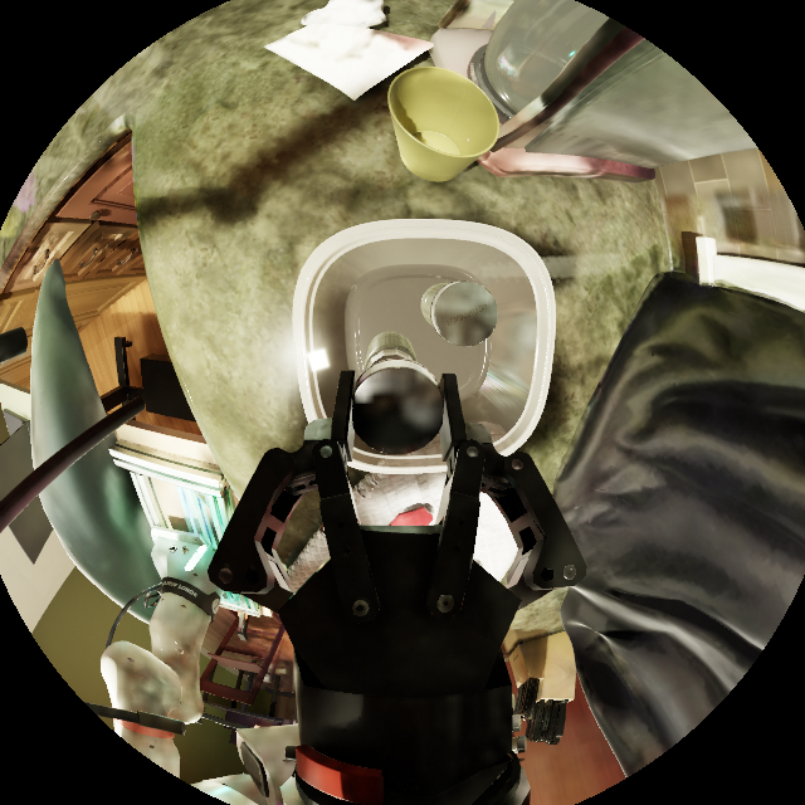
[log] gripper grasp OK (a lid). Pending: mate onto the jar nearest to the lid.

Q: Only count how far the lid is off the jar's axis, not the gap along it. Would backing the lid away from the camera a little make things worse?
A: No

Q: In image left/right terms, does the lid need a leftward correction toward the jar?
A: Yes

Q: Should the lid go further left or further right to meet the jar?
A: left

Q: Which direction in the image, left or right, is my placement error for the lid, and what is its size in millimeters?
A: Right, 1.5 mm
